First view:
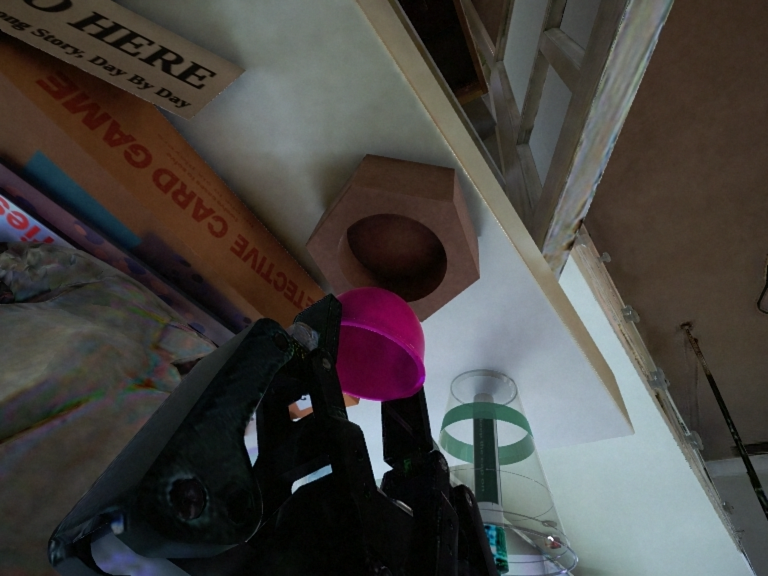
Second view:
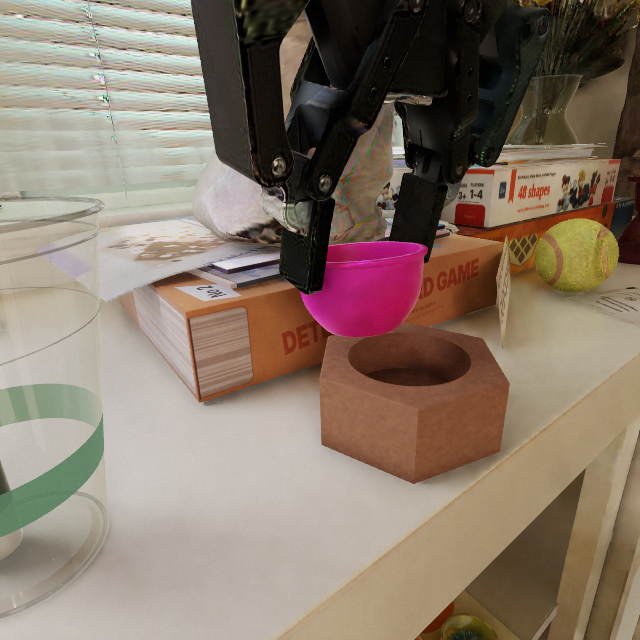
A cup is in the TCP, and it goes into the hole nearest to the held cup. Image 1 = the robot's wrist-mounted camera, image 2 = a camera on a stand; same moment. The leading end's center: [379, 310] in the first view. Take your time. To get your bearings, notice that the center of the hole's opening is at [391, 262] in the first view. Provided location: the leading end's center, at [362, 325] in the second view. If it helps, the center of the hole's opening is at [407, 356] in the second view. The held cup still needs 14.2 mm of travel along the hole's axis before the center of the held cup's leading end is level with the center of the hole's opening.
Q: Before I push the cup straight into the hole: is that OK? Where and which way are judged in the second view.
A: Not yet. Tilt the cup's tail end 3.7° right and 4.2° closer to the camera, pivoting on its leading end. Shift the cup 21 mm right and 1 mm closer to the camera. Then guide it straight in.
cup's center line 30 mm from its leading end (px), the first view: [362, 357]
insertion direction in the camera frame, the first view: [0.16, -0.65, 0.74]
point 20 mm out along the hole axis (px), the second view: [409, 315]
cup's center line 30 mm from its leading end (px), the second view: [358, 261]
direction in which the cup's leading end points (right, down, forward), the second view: [0.08, 0.96, 0.28]
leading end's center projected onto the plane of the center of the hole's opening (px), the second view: [362, 353]
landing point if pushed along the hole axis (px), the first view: [383, 292]

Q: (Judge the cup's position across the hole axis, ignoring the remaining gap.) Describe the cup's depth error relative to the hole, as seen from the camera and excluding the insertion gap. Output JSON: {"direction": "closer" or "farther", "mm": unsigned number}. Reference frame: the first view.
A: {"direction": "farther", "mm": 21}

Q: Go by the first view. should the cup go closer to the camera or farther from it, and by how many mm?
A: closer to the camera, 21 mm
